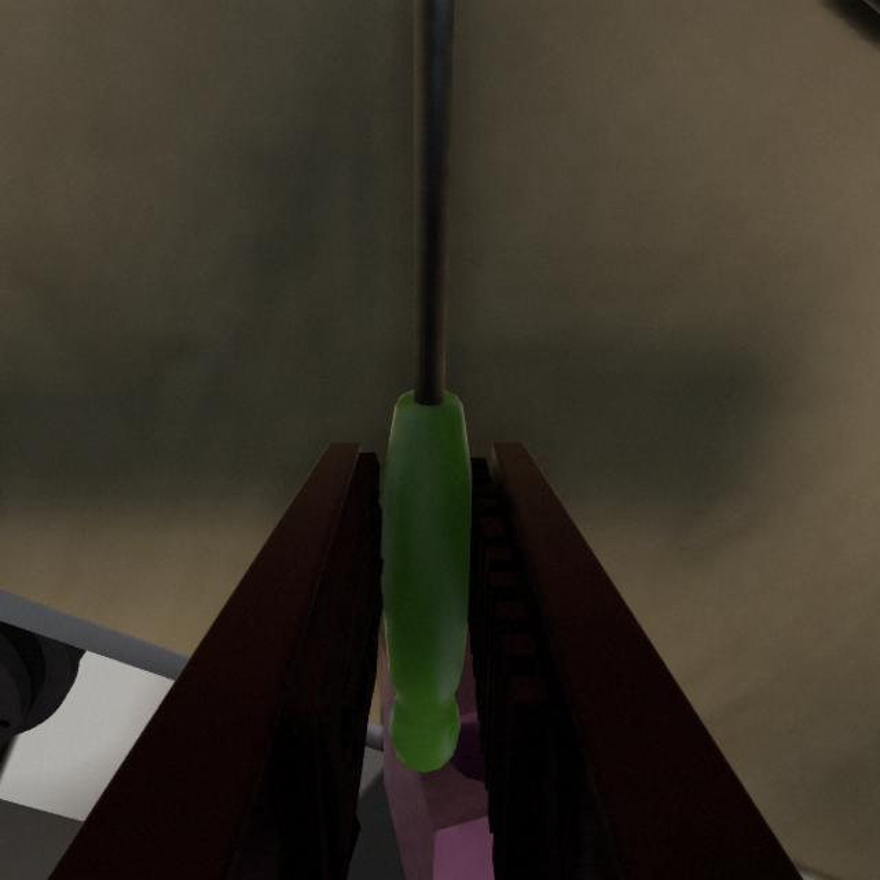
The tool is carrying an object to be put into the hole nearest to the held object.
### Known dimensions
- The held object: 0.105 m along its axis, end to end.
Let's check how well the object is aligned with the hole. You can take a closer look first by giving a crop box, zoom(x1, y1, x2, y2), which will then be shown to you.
zoom(190, 400, 670, 880)
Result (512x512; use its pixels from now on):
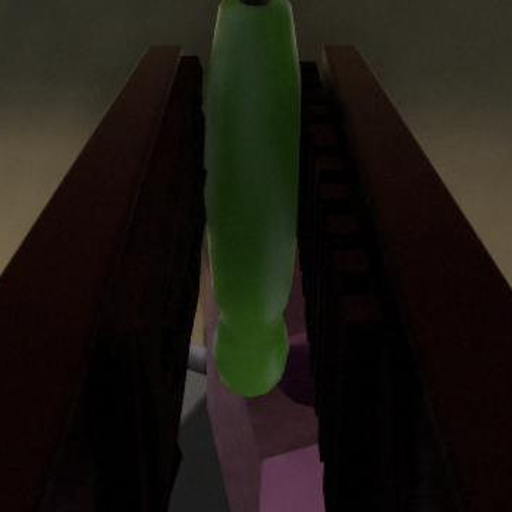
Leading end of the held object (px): (250, 368)
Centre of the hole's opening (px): (312, 367)
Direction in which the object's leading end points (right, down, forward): [-0.02, 0.88, 0.48]
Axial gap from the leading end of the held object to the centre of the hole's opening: 10 mm
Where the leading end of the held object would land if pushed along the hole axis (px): (248, 412)
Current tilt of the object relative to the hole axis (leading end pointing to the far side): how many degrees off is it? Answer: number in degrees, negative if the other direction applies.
0
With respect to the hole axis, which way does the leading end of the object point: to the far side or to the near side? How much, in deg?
0°
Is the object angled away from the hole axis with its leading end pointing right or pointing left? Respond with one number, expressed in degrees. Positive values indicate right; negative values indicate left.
1
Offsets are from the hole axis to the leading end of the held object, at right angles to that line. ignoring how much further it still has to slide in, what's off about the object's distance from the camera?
it's too close
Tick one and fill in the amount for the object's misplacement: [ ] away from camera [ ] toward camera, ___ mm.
Toward camera, 8 mm
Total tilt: 1°
